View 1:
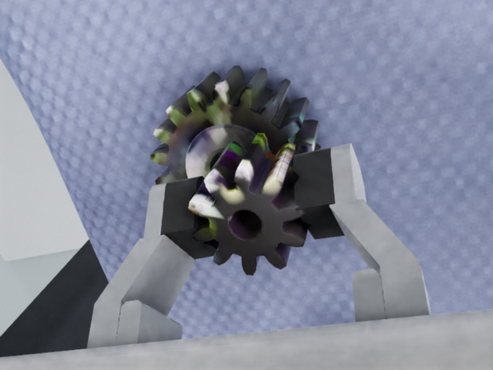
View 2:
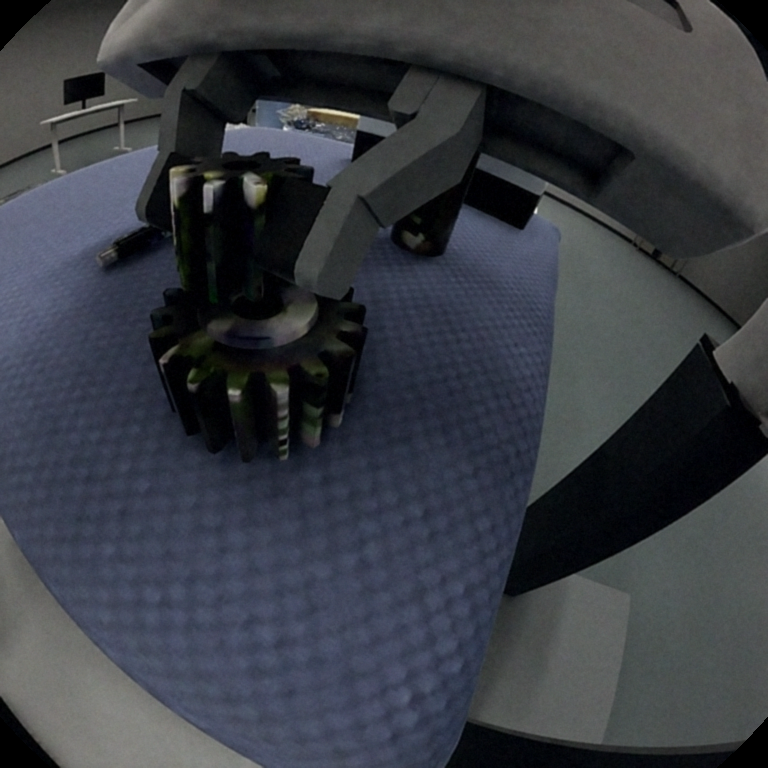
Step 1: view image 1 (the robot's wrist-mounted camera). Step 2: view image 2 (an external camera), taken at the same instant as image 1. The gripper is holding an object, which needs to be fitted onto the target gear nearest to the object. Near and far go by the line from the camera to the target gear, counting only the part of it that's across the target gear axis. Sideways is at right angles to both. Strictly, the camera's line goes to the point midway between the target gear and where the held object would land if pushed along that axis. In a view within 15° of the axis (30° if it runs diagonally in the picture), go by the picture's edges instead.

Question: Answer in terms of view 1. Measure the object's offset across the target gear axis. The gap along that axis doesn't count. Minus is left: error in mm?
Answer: 10.7 mm

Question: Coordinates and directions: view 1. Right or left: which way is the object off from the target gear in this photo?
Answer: It's off to the right.

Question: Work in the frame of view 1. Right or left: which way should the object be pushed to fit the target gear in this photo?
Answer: It should be pushed to the left.
